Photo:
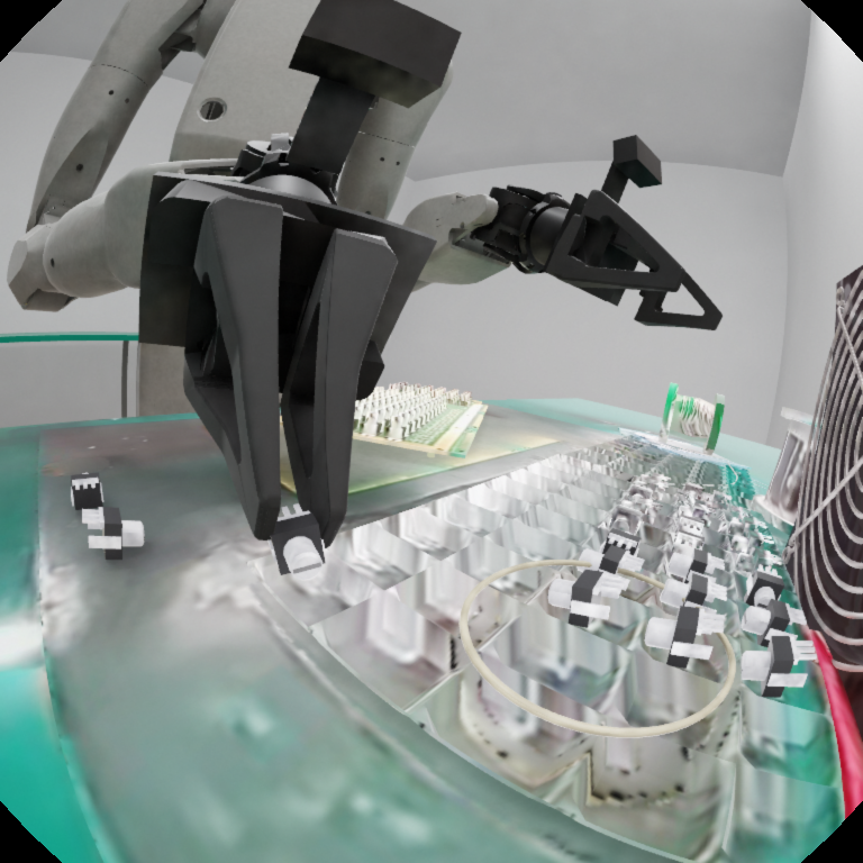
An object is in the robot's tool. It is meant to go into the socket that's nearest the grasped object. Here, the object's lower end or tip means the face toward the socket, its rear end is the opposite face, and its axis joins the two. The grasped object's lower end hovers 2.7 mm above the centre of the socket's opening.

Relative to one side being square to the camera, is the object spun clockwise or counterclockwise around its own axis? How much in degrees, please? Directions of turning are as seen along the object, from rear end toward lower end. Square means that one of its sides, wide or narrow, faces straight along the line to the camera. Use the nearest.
7° counterclockwise
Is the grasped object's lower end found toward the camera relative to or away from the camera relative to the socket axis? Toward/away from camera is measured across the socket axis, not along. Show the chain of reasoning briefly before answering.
Lower end at [300, 563], socket at [312, 578]
Gap along the axis ≈ 2.7 mm
Pushed straight in, it lands at [300, 573]
Its miss has a component of 4.1 px away from the camera
Scale that way ≈ 2.7 px/mm
Offset = 4.1 / 2.7 = 1.5 mm
Answer: away
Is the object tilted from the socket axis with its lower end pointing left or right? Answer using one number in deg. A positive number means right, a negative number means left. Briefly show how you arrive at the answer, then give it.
Lower end at [300, 563]
10 mm back along its center line: [291, 522]
If it were straight, that would be at [301, 520]
The difference has a component of 9.1 px left
At about 5.09 px/mm, that's 9.1 / 5.09 = 1.8 mm
Its rear end leans asin(1.8 / 10) = 10° that way, so its lower end points right
Answer: 10
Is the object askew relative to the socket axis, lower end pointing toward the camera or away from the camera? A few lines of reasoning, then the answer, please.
Lower end at [300, 563]
10 mm back along its center line: [291, 522]
If it were straight, that would be at [301, 520]
The difference has a component of 1.7 px toward the camera
At about 2.31 px/mm, that's 1.7 / 2.31 = 0.7 mm
Its rear end leans asin(0.7 / 10) = 4° that way, so its lower end points away from the camera
Answer: away
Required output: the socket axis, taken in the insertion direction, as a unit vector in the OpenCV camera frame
[-0.14, 0.97, 0.20]
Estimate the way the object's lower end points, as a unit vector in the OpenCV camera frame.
[0.01, 0.95, 0.32]
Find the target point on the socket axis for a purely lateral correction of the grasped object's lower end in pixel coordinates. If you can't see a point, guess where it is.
[312, 567]
